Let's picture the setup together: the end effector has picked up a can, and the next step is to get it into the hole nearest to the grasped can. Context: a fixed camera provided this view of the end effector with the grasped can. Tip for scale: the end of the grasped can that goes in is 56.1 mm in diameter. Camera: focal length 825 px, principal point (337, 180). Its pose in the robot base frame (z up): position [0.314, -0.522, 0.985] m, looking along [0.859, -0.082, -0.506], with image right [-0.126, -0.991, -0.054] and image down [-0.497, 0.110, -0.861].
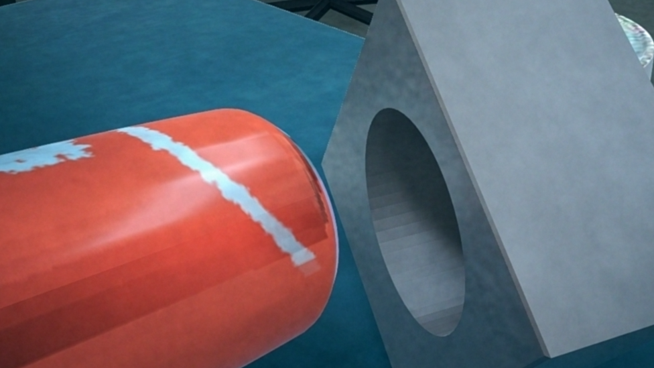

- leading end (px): (266, 219)
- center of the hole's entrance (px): (409, 222)
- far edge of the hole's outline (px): (374, 228)
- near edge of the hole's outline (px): (455, 213)
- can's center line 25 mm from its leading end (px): (175, 252)
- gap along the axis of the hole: 34.4 mm
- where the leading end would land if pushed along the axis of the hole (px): (401, 185)
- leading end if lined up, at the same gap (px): (274, 257)
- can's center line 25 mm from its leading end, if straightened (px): (158, 245)
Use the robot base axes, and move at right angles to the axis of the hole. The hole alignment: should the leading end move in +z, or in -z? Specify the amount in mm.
-z, 7.9 mm
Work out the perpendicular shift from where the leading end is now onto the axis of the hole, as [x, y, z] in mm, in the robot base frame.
[-4.4, -1.0, -7.9]
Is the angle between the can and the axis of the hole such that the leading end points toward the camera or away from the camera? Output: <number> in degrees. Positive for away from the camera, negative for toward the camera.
+25.3
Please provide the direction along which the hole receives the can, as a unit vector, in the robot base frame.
[0.23, -0.97, 0.00]
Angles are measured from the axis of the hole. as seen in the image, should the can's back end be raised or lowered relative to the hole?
it should be raised.
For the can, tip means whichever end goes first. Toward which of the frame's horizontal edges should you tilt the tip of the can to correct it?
Toward the bottom edge
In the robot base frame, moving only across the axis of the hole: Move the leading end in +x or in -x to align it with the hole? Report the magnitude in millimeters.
-x, 4.4 mm
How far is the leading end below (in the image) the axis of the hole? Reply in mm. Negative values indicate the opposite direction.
-9.1
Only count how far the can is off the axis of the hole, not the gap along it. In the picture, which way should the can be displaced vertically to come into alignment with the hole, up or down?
Down
